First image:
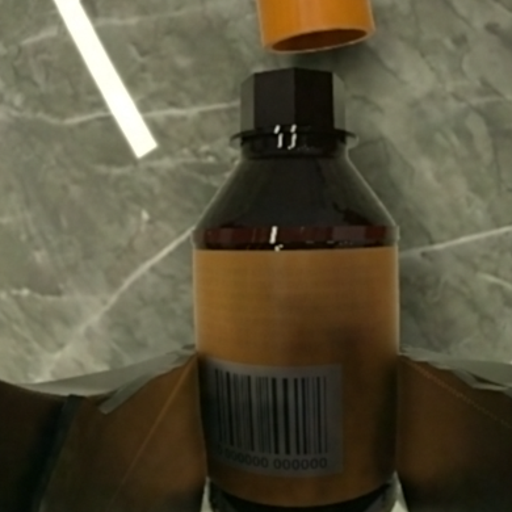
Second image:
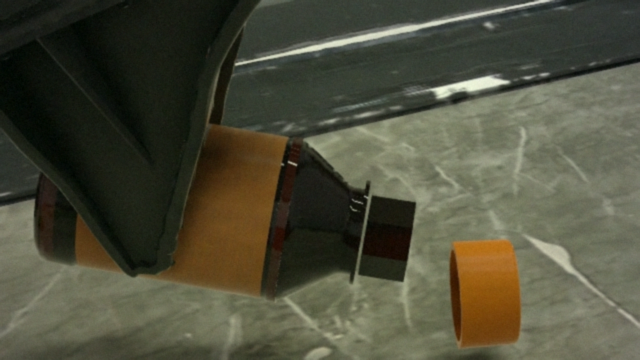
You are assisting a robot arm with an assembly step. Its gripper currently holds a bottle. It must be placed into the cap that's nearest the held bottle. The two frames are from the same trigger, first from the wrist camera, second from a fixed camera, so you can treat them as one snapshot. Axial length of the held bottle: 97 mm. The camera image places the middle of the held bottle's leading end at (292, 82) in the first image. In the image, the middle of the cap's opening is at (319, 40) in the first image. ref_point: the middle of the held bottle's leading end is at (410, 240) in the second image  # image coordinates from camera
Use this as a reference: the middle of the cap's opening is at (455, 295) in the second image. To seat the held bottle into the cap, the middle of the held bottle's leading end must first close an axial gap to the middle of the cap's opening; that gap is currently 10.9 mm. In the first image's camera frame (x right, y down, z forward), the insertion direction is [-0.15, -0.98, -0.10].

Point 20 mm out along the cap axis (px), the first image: (331, 119)
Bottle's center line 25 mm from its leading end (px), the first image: (294, 194)
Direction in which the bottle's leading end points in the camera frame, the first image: [-0.02, -0.99, 0.10]
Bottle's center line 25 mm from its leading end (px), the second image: (317, 224)
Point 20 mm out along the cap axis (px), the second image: (379, 300)
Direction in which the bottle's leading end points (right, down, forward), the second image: [0.98, 0.17, -0.02]
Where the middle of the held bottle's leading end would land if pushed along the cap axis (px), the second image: (451, 238)
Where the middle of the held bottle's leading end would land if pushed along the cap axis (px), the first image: (285, 35)

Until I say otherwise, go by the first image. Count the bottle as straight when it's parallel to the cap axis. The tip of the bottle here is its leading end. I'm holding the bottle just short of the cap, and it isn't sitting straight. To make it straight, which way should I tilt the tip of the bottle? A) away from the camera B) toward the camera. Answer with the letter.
B

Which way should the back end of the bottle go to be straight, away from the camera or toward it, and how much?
Away from the camera, 11.6 degrees.

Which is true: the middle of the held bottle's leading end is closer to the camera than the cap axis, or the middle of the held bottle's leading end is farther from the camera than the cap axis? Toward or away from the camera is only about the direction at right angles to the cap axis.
Closer

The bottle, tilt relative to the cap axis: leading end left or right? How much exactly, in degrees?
7.4 degrees right

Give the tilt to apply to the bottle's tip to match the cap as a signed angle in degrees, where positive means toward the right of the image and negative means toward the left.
-7.4°
